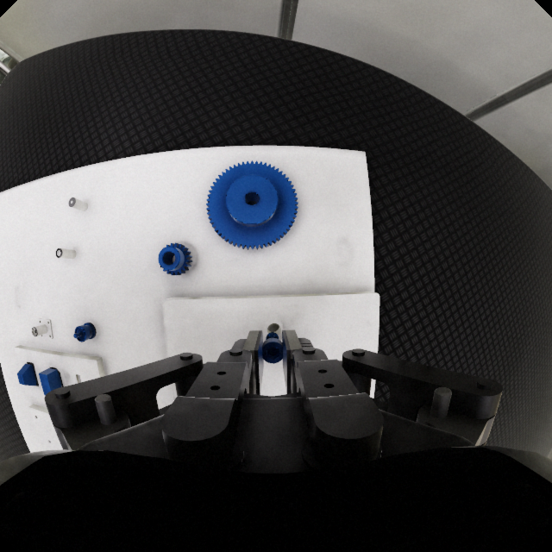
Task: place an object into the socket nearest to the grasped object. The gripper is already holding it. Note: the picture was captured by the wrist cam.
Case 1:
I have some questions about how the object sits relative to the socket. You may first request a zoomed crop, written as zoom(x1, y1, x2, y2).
zoom(240, 280, 340, 380)
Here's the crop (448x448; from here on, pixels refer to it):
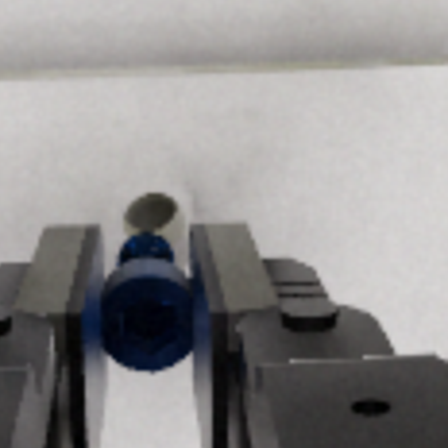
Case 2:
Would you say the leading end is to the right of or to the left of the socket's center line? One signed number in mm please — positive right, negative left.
-2
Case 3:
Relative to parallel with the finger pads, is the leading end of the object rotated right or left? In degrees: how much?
Left, 1 deg
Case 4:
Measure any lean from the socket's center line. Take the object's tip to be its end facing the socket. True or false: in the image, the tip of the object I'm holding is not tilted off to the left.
True
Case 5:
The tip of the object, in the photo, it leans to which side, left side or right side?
right
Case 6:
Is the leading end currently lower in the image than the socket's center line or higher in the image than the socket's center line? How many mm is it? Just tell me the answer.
Lower, 3 mm
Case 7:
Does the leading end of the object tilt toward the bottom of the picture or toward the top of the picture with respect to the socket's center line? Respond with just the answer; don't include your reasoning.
Up
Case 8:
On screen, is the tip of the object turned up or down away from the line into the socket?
up
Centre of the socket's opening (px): (154, 223)
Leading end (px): (146, 258)
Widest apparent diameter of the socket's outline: 61 px
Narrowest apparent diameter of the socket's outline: 58 px
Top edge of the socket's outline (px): (154, 193)
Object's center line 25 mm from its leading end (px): (148, 317)
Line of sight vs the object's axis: 17 deg
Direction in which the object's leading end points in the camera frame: [-0.02, -0.05, 1.00]
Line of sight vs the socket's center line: 14 deg
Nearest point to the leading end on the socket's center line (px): (159, 237)
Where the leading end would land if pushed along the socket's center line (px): (142, 242)
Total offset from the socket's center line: 4 mm
